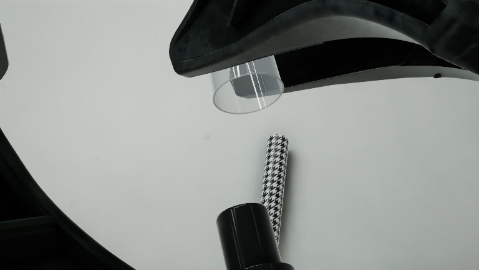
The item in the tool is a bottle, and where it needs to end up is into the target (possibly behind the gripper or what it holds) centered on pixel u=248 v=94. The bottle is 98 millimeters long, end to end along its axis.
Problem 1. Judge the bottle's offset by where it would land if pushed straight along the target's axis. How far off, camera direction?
10 mm too far from the camera.
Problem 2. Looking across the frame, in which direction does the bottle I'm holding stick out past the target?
To the left.
